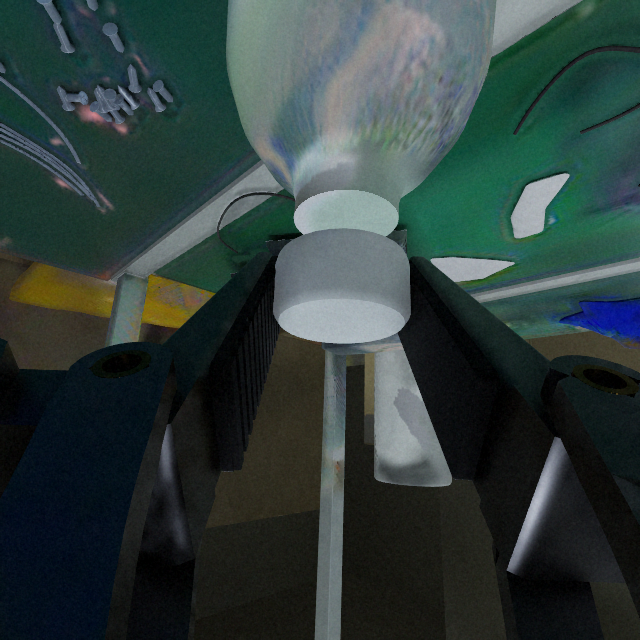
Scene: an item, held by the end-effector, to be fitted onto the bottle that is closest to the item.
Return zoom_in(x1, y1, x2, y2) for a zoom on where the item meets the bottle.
zoom_in(240, 90, 510, 360)
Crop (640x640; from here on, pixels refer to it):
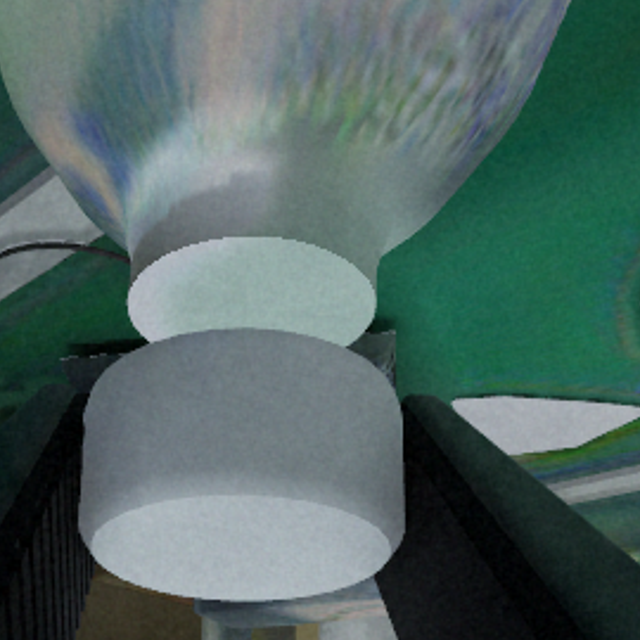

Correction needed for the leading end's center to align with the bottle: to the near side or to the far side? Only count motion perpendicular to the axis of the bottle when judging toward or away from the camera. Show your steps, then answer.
Leading end at (241, 417), bottle at (250, 312)
Gap along the axis ≈ 14.9 mm
Pushed straight on, it lands at (244, 303)
Its miss has a component of 8.9 px to the near side
Scale that way ≈ 4.49 px/mm
Offset = 8.9 / 4.49 = 2.0 mm
So: far side

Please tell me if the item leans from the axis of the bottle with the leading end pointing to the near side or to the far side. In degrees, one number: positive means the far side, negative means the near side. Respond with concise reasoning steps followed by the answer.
If it were straight, the item would be seen about 65° from end-on
It's seen about 61° from end-on
Its tail end leans 65 - 61 = 4° to the near side, so its leading end points to the far side
So: 4
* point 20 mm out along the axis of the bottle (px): (246, 465)
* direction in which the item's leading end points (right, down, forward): [0.03, -0.93, 0.36]
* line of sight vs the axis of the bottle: 59°
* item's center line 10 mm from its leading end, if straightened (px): (239, 499)
